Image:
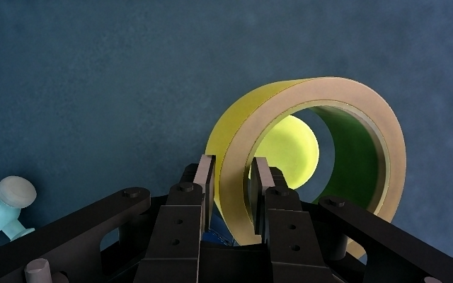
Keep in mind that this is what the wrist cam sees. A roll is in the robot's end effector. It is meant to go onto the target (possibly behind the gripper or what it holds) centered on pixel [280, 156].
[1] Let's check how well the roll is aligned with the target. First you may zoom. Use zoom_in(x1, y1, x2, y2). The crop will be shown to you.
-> zoom_in(200, 30, 450, 280)
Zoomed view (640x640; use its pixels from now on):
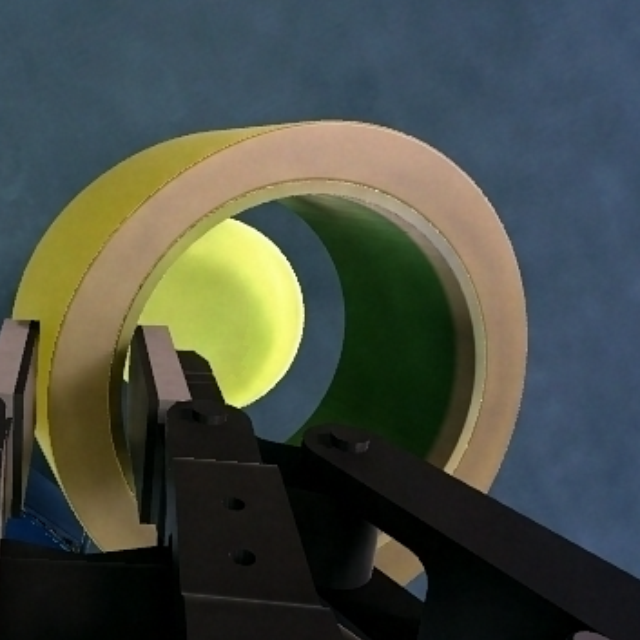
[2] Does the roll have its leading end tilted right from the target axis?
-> No
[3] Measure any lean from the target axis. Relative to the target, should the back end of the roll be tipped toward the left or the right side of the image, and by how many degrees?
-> Toward the left side, 19 degrees
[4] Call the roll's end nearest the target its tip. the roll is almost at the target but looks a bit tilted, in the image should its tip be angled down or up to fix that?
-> its tip should be angled down.
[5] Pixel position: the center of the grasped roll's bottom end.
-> (211, 332)
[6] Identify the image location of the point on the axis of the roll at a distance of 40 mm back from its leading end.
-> (285, 372)
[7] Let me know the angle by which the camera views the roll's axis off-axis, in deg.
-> 25 degrees
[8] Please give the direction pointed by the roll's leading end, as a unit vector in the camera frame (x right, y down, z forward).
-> [-0.21, -0.15, 0.97]
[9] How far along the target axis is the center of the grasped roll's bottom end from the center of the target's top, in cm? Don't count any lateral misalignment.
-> Hard to tell when looking along the axis: roughly 1.10 to 3.50 cm. A side view would help.
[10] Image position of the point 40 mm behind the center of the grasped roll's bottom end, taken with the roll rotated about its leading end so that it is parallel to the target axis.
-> (223, 352)
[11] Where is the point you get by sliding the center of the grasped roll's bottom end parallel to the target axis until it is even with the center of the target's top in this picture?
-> (206, 324)
